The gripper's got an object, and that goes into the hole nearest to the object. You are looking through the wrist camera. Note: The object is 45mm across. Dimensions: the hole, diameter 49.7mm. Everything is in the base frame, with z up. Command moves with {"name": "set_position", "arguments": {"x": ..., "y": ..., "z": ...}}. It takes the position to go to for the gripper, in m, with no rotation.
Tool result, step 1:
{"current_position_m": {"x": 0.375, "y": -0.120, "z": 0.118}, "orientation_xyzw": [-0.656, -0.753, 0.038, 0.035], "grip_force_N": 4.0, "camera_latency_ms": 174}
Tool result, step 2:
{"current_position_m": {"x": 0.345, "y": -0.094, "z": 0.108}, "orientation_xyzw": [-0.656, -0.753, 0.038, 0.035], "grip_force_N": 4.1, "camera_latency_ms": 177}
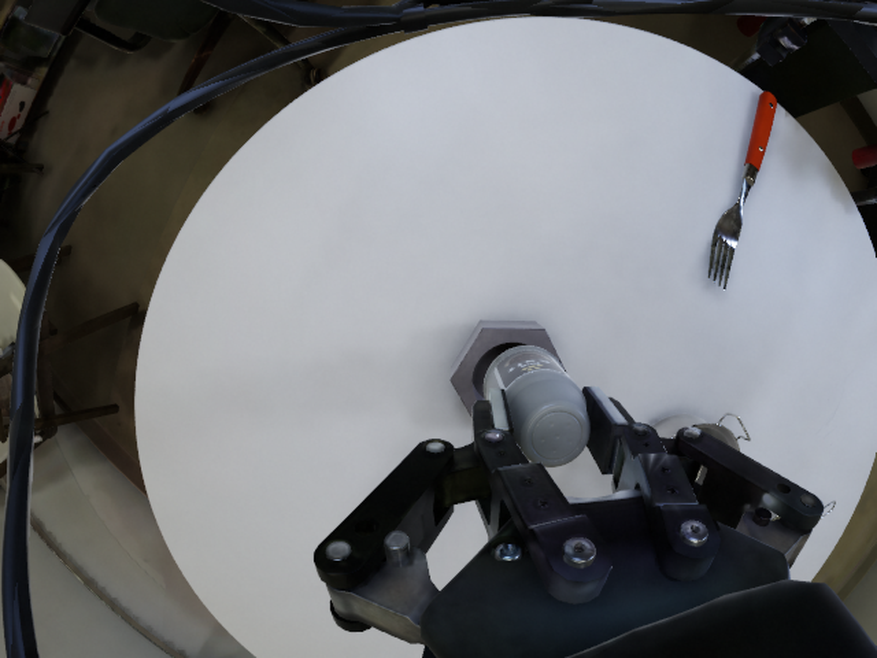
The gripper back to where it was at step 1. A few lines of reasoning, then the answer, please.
Now at {"x": 0.345, "y": -0.094, "z": 0.108}
Move by {"x": 0.030, "y": -0.026, "z": 0.010}
x: 0.345 + 0.030 = 0.375
y: -0.094 - 0.026 = -0.120
z: 0.108 + 0.010 = 0.118
So: {"name": "set_position", "arguments": {"x": 0.375, "y": -0.120, "z": 0.118}}
